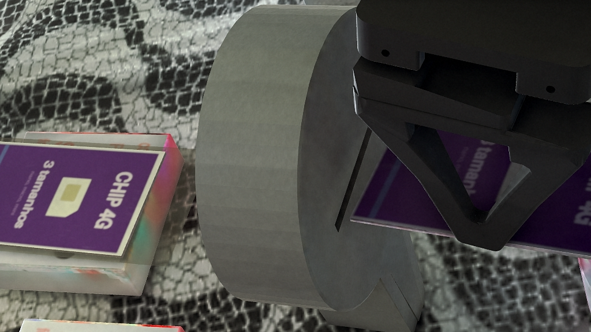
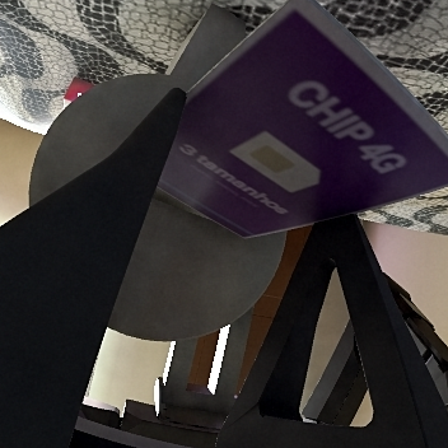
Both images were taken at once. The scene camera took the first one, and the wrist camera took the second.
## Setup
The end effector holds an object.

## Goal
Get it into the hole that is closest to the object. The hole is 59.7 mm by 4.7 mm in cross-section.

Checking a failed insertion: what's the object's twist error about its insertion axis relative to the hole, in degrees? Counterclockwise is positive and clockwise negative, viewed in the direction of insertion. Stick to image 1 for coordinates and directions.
-10°
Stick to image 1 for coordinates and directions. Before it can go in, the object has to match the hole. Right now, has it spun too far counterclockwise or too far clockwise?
clockwise
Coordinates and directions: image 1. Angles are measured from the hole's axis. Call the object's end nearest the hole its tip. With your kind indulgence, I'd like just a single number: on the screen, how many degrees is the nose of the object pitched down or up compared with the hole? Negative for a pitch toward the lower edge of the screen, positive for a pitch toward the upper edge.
+4°
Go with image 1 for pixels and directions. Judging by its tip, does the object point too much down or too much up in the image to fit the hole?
up
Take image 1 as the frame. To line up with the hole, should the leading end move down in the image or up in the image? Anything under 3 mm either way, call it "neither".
neither
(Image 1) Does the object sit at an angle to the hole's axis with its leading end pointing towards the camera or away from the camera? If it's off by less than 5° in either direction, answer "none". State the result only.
none
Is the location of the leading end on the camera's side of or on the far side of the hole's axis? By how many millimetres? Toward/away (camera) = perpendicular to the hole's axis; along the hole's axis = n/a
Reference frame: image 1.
camera's side, 2.1 mm
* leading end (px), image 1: (378, 162)
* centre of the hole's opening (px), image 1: (359, 159)
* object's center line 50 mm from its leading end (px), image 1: (518, 182)
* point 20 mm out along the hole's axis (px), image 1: (413, 163)
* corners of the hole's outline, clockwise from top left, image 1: (379, 90), (382, 99), (338, 232), (334, 224)
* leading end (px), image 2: (184, 201)
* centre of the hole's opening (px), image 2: (173, 200)
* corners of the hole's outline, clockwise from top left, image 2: (102, 164), (241, 218), (239, 229), (97, 176)
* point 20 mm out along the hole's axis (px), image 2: (194, 189)
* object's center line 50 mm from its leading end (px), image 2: (272, 164)
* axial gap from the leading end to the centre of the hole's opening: 7.9 mm
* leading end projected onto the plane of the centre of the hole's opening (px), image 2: (176, 204)
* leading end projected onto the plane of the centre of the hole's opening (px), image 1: (357, 161)
